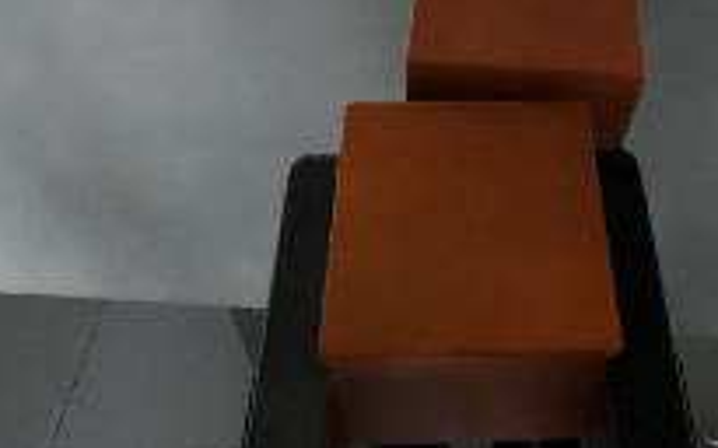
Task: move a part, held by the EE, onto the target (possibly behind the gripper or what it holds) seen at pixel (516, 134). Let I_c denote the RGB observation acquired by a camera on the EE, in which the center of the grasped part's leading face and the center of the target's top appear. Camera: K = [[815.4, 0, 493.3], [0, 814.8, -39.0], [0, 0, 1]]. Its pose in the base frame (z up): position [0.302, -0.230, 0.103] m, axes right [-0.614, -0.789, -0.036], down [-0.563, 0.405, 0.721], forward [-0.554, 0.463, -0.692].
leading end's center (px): x=463, y=163
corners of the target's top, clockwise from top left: x=403, y=58, x=650, y=76, x=607, y=196, x=405, y=182
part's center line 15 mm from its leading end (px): x=466, y=292
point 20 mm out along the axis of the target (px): x=512, y=310
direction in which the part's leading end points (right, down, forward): [-0.05, -0.70, 0.71]
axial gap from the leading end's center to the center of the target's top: 2.6 mm
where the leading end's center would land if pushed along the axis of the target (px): x=464, y=143
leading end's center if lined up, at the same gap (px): x=515, y=154
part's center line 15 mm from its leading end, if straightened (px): x=454, y=293

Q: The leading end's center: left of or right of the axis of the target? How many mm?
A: 5.9 mm left

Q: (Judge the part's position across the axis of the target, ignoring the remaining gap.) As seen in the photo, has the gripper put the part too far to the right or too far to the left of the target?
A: It has put it too far to the left.

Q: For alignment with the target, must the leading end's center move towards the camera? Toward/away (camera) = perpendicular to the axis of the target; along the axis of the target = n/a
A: yes

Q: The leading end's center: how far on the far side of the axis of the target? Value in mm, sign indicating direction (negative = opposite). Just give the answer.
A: 2.6

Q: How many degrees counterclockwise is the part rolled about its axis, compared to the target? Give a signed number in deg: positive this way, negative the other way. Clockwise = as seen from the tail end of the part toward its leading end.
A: 0.3

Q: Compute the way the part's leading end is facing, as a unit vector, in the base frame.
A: [0.03, 0.08, -1.00]

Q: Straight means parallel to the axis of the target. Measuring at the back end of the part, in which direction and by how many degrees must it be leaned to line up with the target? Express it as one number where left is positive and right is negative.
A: +4.7°

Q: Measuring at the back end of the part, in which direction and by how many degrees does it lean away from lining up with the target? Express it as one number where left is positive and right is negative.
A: -4.7°

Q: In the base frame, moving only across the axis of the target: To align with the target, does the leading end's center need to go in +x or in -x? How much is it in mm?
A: 1.8 mm -x

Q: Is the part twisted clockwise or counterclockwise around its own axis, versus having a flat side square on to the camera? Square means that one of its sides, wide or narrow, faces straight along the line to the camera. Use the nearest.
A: clockwise

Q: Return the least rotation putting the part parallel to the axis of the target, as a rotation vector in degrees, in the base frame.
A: [-5, 2, 0]

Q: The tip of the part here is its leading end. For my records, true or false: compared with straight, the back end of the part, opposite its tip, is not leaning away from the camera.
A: True

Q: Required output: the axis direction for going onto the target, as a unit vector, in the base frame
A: [0.00, 0.00, -1.00]
